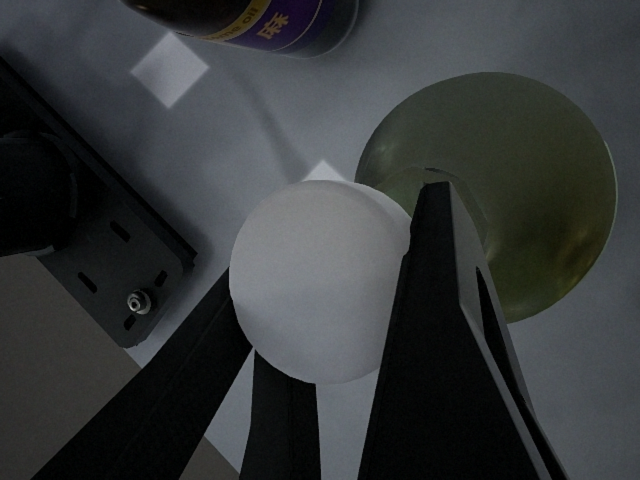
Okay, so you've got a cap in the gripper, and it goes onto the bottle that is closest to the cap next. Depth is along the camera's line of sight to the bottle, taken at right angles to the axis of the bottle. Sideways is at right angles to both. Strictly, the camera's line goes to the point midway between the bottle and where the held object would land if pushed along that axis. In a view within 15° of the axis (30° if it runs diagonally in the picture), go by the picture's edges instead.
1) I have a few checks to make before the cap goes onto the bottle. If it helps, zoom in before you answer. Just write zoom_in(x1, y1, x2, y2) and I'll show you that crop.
zoom_in(230, 110, 600, 480)
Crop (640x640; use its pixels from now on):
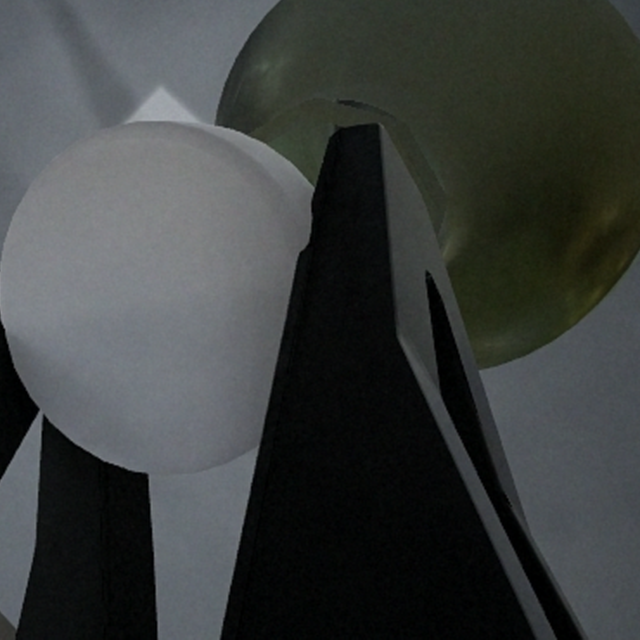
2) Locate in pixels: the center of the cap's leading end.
[195, 286]
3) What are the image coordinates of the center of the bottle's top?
[316, 220]
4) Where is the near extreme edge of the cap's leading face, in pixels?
[332, 207]
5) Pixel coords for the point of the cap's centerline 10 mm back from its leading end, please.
[151, 298]
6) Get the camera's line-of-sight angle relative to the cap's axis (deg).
24
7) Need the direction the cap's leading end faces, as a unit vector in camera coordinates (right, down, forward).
[0.42, -0.05, 0.91]
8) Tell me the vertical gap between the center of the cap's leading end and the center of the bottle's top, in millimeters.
20
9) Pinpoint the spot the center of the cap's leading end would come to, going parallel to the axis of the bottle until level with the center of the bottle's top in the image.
[258, 250]
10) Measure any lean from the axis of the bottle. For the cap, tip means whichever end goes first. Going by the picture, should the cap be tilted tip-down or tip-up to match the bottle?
tip-up
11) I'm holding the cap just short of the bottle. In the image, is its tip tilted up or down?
Down
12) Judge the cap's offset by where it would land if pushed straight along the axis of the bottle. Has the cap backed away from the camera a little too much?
Yes
